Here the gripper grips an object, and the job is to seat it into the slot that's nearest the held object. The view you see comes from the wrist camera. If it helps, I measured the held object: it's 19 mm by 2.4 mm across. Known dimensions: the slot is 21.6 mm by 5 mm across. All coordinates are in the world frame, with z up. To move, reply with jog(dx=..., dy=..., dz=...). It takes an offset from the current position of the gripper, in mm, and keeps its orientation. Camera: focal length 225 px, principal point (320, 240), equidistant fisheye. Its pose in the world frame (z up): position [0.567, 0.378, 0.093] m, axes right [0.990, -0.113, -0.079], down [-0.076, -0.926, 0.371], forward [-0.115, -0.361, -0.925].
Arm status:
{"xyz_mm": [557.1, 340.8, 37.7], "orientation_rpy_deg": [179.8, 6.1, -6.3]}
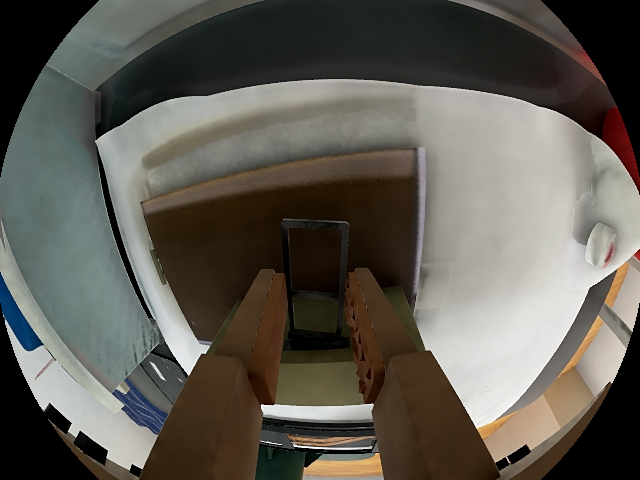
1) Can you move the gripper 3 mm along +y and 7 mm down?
jog(dx=0.0, dy=3.0, dz=-7.0)

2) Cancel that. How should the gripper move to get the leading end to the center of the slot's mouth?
jog(dx=0.0, dy=-2.4, dz=-0.1)
